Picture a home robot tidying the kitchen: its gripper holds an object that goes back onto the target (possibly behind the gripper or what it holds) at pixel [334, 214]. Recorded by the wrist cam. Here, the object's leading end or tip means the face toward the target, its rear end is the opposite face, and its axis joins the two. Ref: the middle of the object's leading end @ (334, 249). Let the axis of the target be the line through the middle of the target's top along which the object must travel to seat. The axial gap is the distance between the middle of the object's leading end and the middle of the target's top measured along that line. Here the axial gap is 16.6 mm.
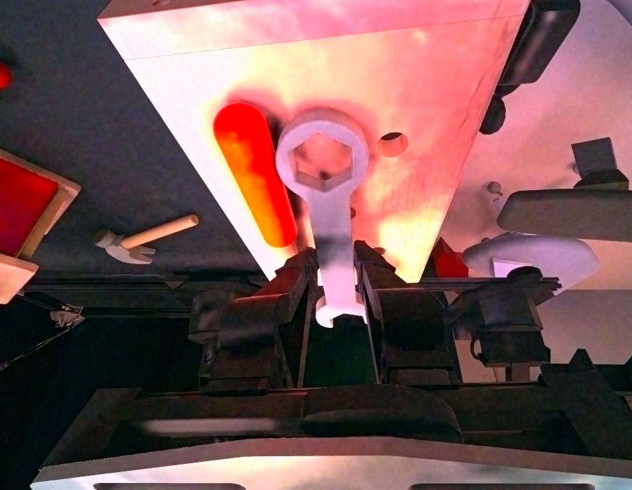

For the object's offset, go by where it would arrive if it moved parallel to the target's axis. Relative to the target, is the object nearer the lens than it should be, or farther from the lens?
Farther
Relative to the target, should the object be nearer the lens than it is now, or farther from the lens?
Nearer
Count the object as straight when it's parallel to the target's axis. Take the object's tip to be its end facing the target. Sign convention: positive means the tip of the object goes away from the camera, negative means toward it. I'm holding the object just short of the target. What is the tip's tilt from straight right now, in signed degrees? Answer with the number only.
10
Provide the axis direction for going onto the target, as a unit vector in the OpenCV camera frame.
[0.01, -0.86, 0.51]
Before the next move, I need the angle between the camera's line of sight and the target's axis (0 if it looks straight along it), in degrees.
53°
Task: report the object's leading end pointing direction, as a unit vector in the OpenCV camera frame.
[0.01, -0.75, 0.66]
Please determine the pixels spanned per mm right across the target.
1.7
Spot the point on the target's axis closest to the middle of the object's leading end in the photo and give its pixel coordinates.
(335, 238)
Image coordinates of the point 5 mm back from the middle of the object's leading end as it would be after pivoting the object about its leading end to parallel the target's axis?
(334, 256)
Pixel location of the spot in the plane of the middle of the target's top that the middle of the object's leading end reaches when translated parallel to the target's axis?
(334, 225)
